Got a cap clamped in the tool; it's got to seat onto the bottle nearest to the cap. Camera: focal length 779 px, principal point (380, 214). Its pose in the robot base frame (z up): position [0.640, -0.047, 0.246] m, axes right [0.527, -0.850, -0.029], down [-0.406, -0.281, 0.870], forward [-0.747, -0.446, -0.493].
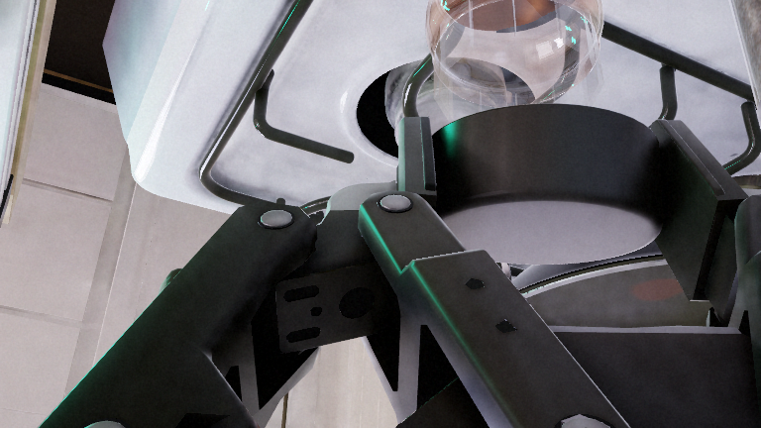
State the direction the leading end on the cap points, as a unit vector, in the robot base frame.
[0.18, 0.08, -0.98]
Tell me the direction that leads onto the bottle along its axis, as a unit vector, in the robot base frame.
[0.00, 0.00, -1.00]
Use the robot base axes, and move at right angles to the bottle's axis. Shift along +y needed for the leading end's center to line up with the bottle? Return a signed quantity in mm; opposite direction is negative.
-11
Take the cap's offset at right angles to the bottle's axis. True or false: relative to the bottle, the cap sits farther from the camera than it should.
False
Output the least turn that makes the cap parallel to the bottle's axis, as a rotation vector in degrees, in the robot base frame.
[-5, 10, 0]
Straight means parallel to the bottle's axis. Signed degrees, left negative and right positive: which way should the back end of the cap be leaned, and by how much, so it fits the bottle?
+4°
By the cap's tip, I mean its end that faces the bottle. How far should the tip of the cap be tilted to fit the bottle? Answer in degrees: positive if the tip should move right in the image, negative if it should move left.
-4°
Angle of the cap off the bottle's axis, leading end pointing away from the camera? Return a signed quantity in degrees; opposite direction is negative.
-11
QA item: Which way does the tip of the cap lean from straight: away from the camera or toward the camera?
The tip leans 11° toward the camera.
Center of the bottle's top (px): (517, 90)
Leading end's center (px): (538, 153)
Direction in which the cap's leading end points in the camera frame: [0.05, -0.95, 0.31]
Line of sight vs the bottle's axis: 52 deg
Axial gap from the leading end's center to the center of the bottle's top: 34 mm
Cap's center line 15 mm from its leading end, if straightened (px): (543, 213)
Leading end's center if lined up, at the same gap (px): (525, 201)
